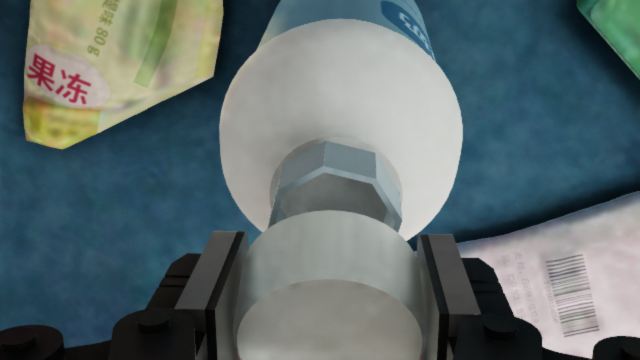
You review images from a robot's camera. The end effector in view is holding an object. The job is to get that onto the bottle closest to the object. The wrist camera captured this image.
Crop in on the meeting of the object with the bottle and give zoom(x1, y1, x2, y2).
zoom(200, 60, 500, 360)
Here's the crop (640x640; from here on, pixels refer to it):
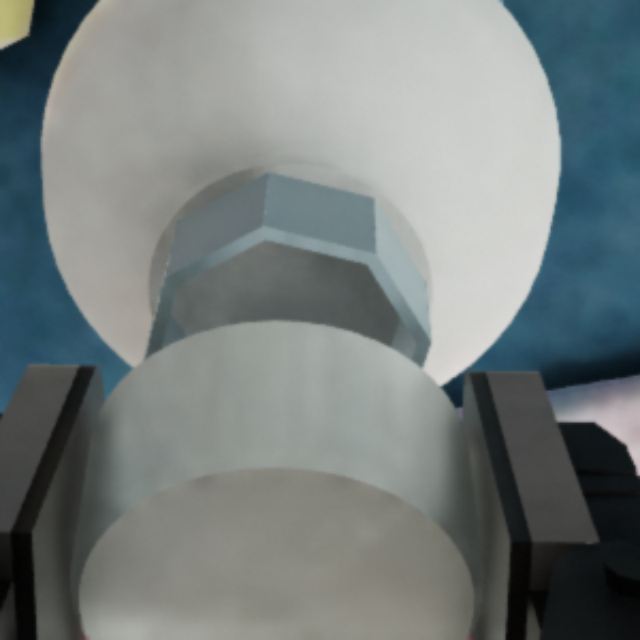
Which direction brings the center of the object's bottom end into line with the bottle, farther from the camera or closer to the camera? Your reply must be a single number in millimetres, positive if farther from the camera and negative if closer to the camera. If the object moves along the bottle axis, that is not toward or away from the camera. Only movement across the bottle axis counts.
-2
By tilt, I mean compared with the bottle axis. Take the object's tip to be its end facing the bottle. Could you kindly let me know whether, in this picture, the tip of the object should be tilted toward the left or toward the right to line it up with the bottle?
The tip should be tilted toward the right.
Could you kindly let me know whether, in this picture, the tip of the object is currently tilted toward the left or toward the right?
The tip is tilted toward the left.
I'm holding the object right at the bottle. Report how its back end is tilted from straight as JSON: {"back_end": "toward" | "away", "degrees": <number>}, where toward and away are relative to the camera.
{"back_end": "away", "degrees": 11}
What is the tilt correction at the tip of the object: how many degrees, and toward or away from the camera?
11° away from the camera
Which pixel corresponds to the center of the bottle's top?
(285, 358)
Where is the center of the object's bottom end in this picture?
(278, 467)
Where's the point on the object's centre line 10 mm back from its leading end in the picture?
(277, 546)
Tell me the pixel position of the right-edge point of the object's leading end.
(467, 475)
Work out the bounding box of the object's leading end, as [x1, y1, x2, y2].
[89, 321, 468, 593]
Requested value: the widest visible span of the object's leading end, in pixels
379
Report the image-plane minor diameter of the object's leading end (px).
272
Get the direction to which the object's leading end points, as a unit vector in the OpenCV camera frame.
[0.02, -0.60, 0.80]
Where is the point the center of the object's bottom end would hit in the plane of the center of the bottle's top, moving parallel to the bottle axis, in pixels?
(285, 372)
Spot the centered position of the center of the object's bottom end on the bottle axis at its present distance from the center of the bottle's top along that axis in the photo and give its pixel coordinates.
(278, 451)
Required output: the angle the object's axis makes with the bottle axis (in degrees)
11
